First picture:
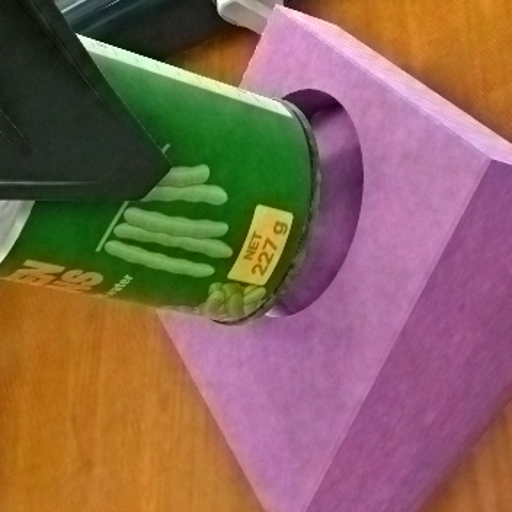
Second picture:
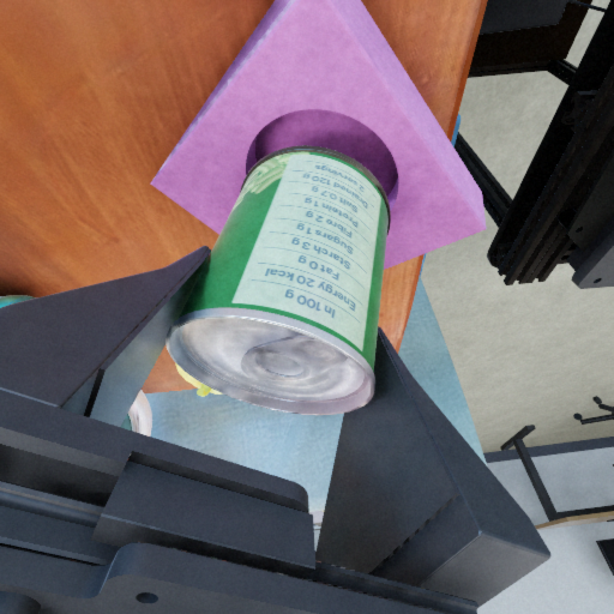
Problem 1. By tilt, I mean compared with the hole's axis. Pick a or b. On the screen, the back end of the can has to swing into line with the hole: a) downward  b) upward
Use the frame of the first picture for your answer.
a
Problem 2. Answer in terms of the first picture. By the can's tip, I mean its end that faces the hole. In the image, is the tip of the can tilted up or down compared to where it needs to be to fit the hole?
down
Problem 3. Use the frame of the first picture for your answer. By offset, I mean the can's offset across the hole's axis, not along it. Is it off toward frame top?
No
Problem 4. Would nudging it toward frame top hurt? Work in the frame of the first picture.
No
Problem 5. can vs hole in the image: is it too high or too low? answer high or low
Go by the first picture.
low
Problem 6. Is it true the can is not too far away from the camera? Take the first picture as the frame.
Yes
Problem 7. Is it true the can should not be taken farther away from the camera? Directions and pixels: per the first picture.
No
